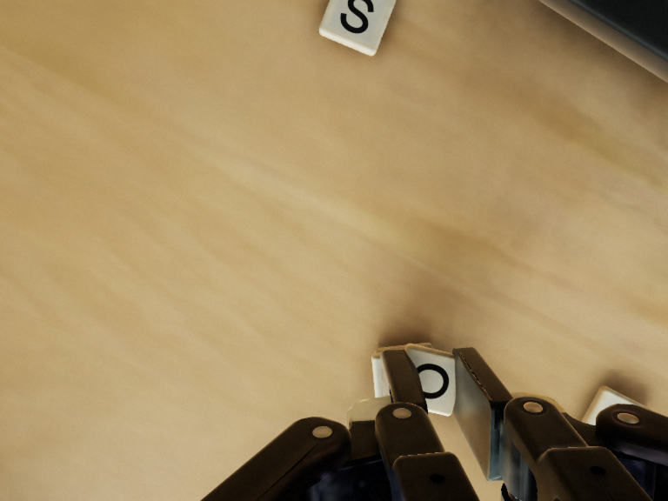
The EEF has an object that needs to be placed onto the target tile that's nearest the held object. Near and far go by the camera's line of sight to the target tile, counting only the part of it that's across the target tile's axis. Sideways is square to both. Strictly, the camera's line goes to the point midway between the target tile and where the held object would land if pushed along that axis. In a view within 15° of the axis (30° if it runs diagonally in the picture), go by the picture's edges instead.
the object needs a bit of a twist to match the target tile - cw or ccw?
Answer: ccw
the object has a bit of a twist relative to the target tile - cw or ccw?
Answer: cw
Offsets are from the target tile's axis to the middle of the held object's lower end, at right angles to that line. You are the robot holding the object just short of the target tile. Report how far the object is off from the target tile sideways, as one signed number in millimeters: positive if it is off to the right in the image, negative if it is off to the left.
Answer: +7 mm
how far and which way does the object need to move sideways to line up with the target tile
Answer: 7 mm left
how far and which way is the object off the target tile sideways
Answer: 7 mm right
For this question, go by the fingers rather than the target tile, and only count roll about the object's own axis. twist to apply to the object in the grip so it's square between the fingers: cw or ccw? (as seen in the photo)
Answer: ccw
